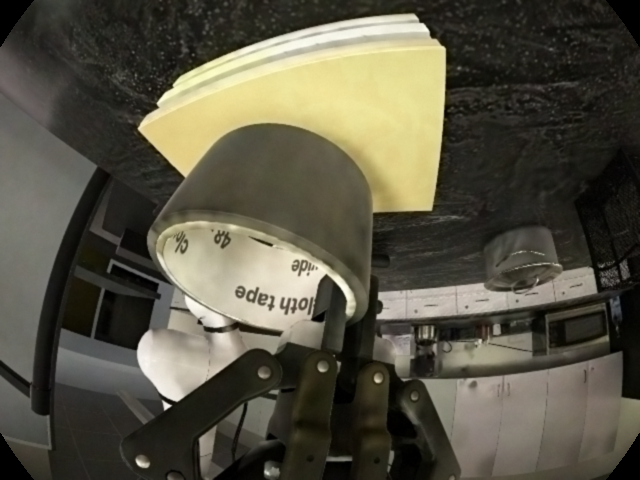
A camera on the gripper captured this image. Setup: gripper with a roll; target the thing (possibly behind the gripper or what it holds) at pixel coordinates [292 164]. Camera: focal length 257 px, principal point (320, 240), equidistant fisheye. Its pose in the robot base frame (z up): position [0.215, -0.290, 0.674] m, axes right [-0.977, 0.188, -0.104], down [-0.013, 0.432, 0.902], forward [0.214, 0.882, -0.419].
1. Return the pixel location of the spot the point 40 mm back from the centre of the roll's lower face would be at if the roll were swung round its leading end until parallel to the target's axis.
(266, 284)
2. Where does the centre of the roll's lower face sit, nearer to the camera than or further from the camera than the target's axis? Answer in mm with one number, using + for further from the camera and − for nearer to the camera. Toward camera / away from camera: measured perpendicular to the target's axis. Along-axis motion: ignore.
0
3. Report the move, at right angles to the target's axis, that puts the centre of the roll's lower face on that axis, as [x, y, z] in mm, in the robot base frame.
[-1.1, 0.2, 0.0]
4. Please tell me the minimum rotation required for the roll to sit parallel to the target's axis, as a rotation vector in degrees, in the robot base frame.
[-14, -1, 0]
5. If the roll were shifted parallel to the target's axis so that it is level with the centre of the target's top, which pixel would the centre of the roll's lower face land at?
(290, 164)
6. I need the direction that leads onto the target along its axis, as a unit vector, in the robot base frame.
[0.00, 0.00, -1.00]
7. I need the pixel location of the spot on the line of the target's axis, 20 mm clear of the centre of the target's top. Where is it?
(285, 193)
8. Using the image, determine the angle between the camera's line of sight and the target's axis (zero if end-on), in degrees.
49.6°
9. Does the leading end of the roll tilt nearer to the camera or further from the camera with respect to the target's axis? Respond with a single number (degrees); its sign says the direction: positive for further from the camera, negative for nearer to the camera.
12.5
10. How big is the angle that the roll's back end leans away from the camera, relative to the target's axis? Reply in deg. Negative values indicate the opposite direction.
-12.5
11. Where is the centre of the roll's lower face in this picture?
(281, 205)
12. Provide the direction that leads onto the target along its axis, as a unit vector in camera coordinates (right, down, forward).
[0.10, -0.90, 0.42]
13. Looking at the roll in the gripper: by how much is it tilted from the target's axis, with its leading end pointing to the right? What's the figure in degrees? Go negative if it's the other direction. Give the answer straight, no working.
6.3
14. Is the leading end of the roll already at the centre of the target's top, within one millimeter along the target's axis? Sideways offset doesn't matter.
no
